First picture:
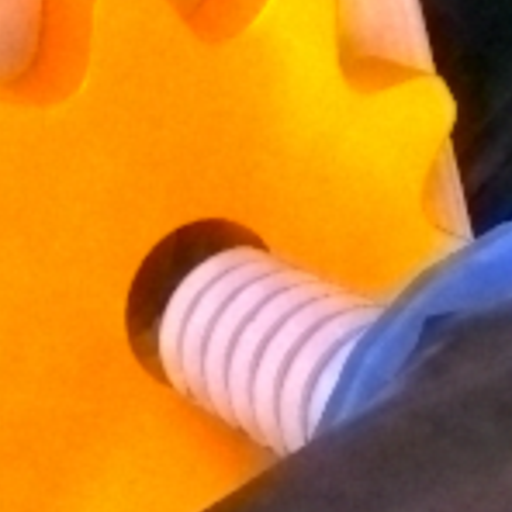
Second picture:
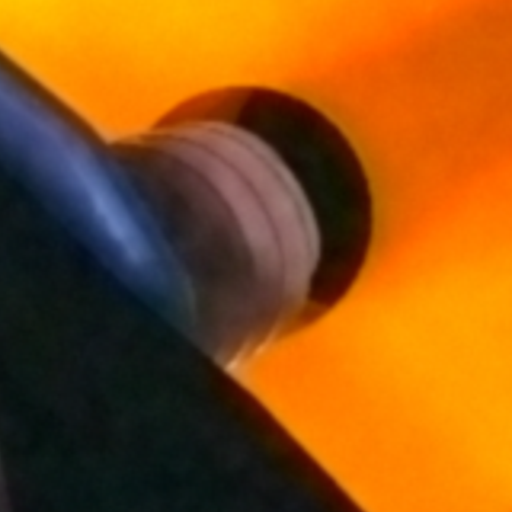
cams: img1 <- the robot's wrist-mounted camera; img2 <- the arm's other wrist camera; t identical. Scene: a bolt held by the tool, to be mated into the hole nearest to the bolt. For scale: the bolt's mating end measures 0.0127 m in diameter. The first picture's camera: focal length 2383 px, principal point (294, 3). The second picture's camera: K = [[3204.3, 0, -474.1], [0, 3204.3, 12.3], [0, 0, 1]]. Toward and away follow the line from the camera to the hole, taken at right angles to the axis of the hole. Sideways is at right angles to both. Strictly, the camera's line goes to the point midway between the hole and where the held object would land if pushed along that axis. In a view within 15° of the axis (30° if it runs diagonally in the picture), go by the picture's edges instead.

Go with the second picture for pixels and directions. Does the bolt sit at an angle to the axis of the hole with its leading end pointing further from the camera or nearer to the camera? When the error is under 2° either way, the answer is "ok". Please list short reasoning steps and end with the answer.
Leading end at (222, 221)
10 mm back along its center line: (150, 250)
If it were straight, that would be at (162, 237)
The difference has a component of 15.7 px further from the camera
At about 19.25 px/mm, that's 15.7 / 19.25 = 0.8 mm
Its tail end leans asin(0.8 / 10) = 5° that way, so its leading end points nearer to the camera
So: nearer
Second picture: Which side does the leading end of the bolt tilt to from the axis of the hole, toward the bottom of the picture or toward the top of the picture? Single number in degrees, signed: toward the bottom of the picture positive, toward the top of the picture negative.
-3
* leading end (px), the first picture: (225, 315)
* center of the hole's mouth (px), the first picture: (205, 304)
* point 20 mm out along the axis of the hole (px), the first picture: (342, 378)
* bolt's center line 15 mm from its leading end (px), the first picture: (315, 362)
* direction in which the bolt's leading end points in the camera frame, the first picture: [-0.44, -0.10, 0.89]
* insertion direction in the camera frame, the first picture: [-0.51, -0.15, 0.85]
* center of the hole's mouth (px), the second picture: (244, 211)
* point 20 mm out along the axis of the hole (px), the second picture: (124, 245)
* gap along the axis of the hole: 3.6 mm
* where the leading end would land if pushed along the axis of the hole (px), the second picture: (241, 215)
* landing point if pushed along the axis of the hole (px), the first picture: (202, 303)
